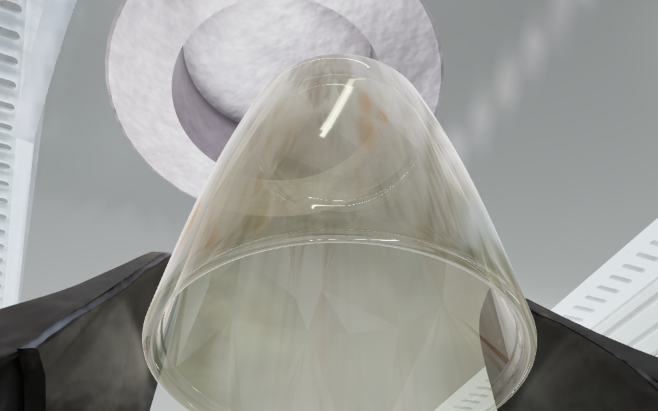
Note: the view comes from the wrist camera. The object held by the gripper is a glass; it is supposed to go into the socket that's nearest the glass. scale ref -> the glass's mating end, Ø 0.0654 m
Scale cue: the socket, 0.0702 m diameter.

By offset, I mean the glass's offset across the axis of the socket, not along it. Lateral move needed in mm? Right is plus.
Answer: -17.5 mm

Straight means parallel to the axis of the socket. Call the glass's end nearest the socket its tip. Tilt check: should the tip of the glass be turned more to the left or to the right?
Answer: left

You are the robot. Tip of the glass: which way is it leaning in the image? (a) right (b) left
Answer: a

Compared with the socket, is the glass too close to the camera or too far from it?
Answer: Too close

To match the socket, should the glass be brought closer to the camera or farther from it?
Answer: Farther

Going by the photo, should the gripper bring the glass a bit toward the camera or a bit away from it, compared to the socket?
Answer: A bit away from the camera, 0.6 mm.
